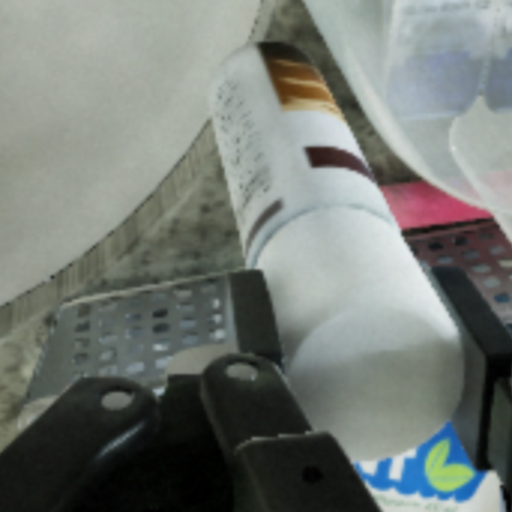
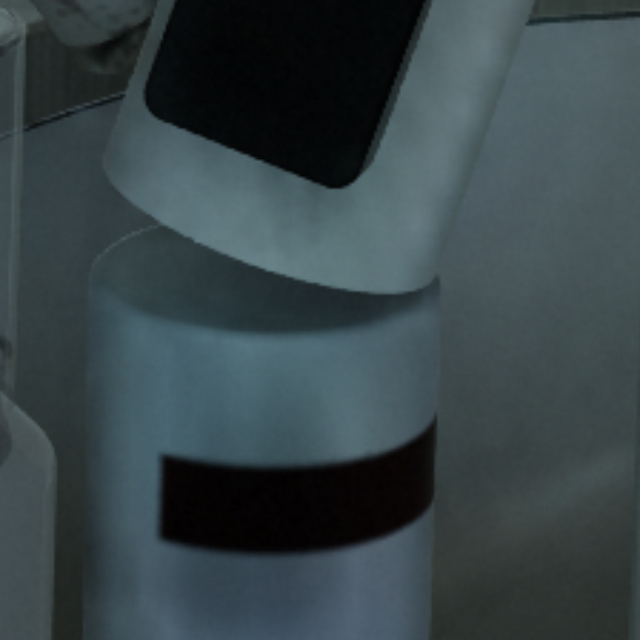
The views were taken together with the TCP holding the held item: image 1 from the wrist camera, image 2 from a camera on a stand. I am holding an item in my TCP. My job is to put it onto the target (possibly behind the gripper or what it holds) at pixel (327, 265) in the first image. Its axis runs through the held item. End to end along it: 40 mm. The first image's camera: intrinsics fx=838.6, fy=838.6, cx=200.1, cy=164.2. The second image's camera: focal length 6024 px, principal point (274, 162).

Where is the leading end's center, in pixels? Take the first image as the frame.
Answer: (333, 281)
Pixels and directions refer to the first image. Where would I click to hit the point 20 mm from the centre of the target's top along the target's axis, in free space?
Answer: (350, 330)
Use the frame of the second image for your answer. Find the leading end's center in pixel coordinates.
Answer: (269, 216)
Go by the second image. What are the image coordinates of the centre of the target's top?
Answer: (267, 269)
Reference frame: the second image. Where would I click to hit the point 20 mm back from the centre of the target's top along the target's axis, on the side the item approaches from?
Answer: (272, 73)
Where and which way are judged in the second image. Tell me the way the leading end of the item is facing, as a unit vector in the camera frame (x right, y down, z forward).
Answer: [-0.32, 0.91, 0.28]
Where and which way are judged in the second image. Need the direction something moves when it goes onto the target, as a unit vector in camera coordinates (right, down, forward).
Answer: [-0.03, 0.95, 0.32]
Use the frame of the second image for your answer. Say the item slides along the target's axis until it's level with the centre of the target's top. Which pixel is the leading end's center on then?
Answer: (268, 269)
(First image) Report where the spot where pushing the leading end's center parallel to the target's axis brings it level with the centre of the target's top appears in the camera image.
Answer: (327, 265)
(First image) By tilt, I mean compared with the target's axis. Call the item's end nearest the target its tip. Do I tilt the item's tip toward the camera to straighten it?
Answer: Yes.
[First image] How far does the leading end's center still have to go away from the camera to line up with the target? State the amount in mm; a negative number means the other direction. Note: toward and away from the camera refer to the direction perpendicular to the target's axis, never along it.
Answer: 0
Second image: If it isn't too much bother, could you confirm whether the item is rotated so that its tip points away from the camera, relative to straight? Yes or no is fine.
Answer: No
